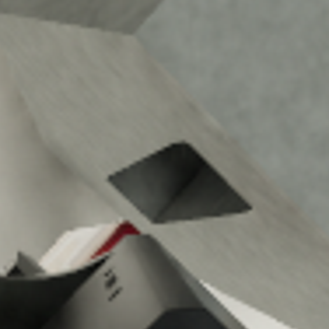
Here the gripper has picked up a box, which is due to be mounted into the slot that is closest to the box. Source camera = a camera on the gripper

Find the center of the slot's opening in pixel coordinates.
(165, 191)

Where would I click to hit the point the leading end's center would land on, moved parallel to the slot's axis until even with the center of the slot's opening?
(160, 192)

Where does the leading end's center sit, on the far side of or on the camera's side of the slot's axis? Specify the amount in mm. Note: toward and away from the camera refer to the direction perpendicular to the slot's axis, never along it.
Can't tell exactly from this view: somewhere between 4.0 mm to the camera's side and 11.0 mm to the far side. A closer look or another angle would help.

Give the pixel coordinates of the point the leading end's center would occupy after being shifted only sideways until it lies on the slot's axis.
(118, 245)

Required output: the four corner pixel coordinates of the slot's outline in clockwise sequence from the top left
(104, 178), (183, 137), (256, 211), (154, 226)

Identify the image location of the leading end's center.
(114, 245)

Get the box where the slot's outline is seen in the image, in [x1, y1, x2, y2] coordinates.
[104, 137, 256, 226]
